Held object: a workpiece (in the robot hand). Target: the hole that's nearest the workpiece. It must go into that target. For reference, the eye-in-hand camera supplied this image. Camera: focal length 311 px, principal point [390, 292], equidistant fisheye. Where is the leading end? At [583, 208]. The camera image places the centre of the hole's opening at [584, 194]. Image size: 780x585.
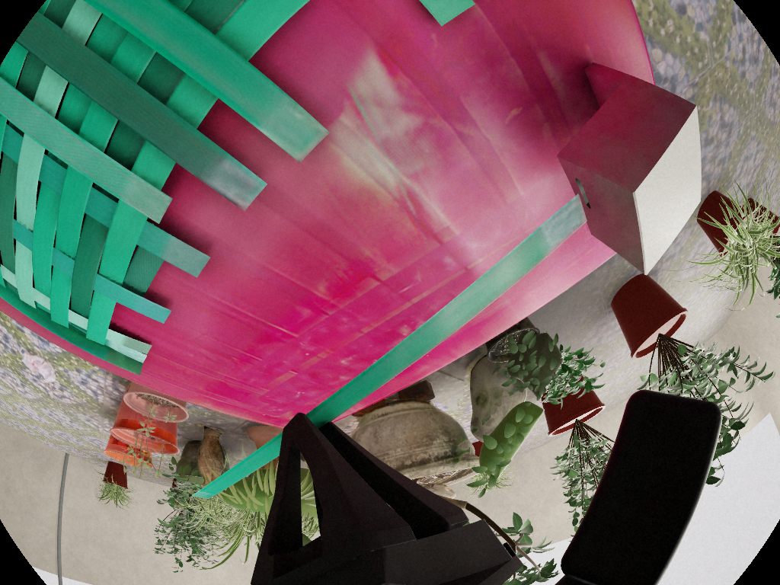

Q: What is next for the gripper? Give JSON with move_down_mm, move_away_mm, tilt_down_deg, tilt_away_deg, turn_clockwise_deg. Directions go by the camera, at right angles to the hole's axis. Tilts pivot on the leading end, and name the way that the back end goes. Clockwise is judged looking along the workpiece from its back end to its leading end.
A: {"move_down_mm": -3.1, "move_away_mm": 4.6, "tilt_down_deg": 4, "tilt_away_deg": 2, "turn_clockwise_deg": 0}
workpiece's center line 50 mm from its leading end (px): [482, 297]
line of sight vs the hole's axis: 68°
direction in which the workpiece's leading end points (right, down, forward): [0.72, -0.64, -0.26]
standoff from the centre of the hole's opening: 6.2 mm
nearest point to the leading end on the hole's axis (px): [574, 205]
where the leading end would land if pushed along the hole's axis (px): [593, 196]
